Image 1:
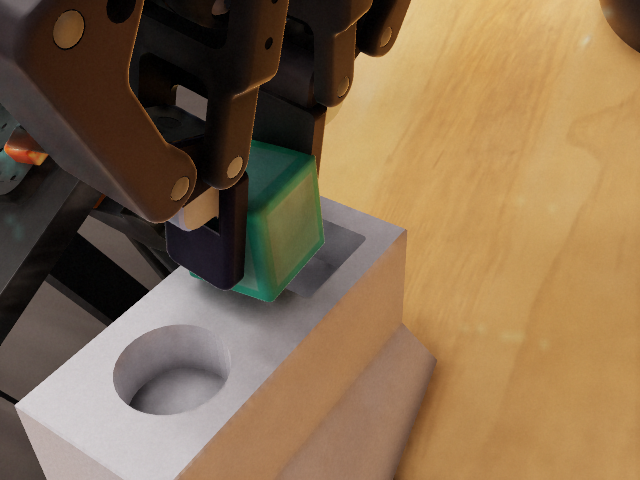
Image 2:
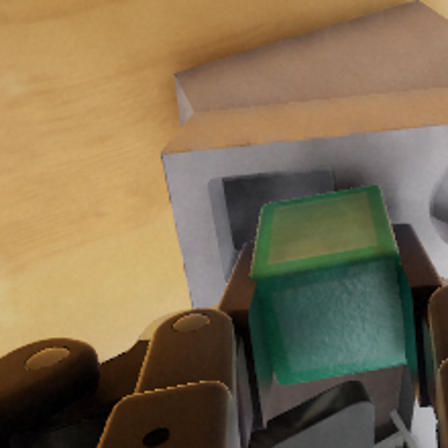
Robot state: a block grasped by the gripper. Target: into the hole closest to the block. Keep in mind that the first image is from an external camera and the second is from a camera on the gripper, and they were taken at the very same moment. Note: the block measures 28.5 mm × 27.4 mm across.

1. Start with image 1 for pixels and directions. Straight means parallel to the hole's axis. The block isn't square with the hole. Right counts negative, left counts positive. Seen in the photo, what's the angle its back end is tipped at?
3°
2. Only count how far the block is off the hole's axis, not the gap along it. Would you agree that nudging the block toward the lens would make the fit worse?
Yes
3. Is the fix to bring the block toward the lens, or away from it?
Away from the lens, 7.2 mm.
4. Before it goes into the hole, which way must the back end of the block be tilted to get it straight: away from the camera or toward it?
The back end must be tilted 3° toward the camera.
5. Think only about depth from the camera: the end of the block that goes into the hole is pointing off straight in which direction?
Toward the camera
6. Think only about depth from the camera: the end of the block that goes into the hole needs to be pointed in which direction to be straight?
Away from the camera
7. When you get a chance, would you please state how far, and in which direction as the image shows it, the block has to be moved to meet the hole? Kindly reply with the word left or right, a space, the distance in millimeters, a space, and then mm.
right 11.1 mm
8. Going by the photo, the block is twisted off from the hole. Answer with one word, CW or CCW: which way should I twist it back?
CW
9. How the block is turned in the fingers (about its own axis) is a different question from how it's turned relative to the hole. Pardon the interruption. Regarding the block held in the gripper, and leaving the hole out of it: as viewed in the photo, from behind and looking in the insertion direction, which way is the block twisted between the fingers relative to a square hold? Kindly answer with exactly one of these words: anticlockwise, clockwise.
anticlockwise
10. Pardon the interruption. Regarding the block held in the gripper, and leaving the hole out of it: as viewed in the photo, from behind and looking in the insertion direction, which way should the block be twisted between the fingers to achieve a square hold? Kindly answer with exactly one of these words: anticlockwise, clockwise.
clockwise
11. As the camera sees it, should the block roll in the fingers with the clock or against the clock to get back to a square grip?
with the clock
